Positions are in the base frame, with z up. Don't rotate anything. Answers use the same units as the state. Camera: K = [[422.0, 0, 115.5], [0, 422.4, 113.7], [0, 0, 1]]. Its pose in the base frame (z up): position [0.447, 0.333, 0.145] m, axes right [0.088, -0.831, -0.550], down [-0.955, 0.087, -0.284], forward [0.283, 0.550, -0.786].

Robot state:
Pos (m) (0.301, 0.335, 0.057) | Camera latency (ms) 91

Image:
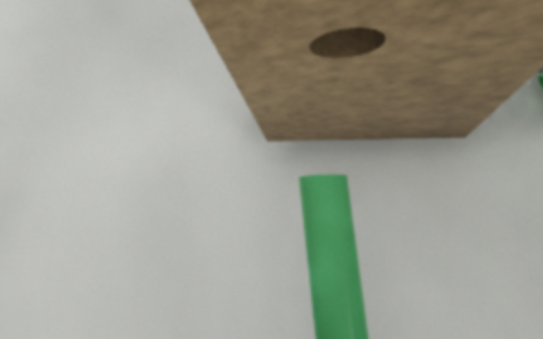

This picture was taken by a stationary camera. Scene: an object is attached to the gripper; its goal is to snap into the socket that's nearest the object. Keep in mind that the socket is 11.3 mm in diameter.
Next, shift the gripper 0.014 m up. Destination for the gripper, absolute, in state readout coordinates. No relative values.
(0.301, 0.335, 0.071)
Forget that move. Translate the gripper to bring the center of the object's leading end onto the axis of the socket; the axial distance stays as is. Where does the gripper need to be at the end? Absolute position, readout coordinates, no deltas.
(0.301, 0.330, 0.059)
